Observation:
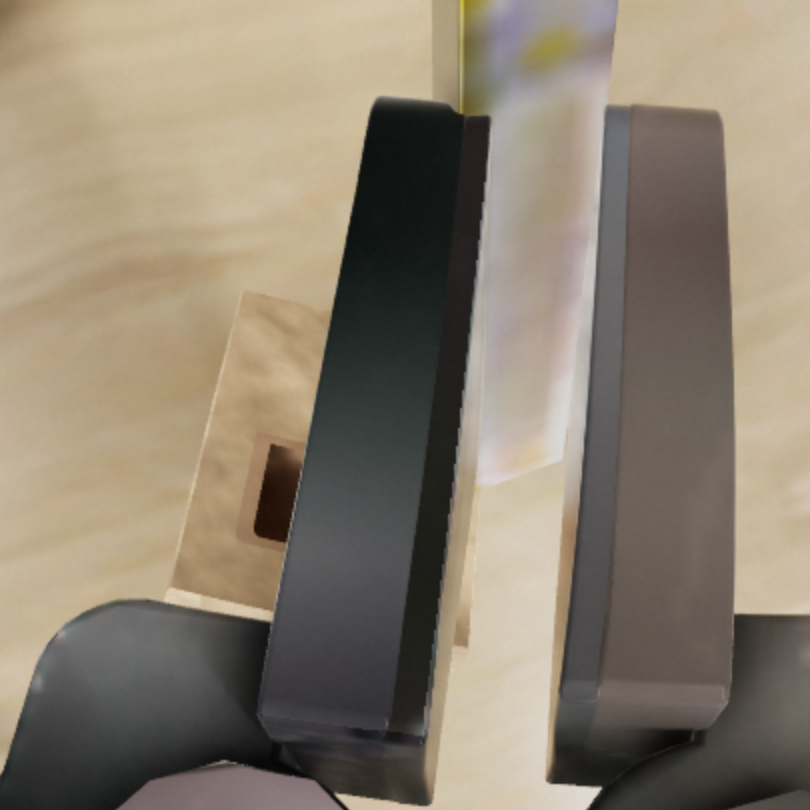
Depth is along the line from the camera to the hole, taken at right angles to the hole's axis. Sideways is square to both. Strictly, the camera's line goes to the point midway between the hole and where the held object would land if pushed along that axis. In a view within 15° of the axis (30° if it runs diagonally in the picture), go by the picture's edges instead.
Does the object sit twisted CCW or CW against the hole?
It sits twisted 24° CCW.
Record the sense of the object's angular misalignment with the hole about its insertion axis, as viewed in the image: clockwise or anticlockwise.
anticlockwise
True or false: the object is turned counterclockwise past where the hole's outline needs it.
True
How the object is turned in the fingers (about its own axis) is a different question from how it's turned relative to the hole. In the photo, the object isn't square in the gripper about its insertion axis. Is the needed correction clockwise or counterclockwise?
Clockwise
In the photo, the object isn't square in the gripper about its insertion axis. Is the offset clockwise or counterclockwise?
Counterclockwise
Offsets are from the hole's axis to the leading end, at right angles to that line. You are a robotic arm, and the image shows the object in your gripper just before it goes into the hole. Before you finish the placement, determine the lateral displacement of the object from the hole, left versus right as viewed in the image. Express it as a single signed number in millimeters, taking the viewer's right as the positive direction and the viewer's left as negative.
+10.1 mm
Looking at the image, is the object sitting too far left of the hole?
No
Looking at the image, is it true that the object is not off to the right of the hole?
No
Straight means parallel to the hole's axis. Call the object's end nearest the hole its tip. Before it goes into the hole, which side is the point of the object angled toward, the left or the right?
It's angled toward the right.
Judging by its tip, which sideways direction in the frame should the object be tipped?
Left
